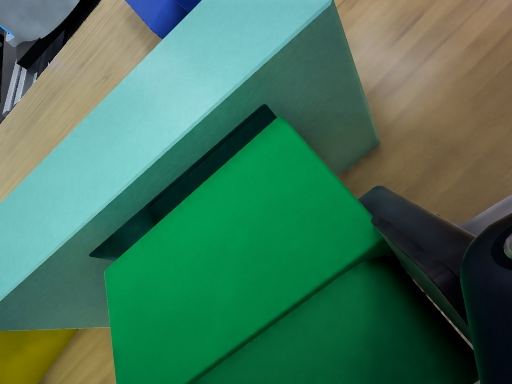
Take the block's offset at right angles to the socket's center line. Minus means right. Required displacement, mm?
2.1 mm
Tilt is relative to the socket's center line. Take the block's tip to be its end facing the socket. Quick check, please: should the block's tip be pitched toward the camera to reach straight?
Yes
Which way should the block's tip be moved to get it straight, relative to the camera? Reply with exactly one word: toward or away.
toward
